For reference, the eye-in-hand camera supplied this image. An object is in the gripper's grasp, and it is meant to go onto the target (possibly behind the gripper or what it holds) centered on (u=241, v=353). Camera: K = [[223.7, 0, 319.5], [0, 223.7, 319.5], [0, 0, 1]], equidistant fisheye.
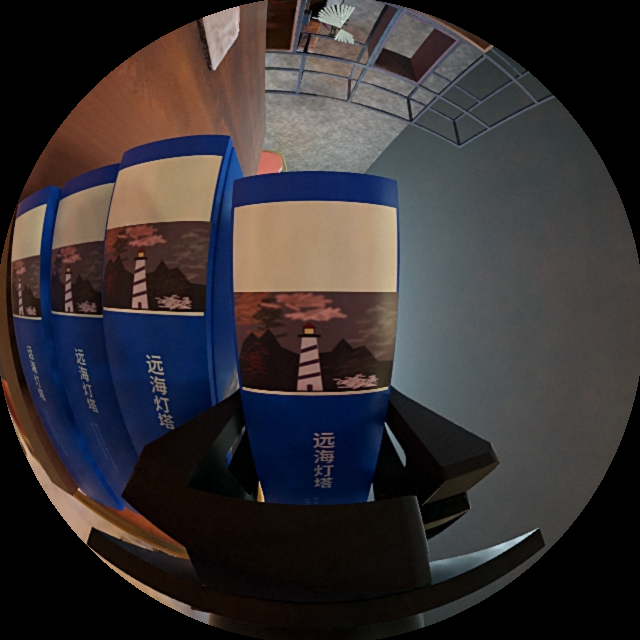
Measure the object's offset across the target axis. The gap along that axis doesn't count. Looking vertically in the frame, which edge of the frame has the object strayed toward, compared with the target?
The bottom edge
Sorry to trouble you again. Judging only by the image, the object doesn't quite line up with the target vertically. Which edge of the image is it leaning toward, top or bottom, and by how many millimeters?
Bottom, 22.5 mm
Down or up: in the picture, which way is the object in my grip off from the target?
down
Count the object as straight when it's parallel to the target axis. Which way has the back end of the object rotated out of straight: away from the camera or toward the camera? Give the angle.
Toward the camera, 11°
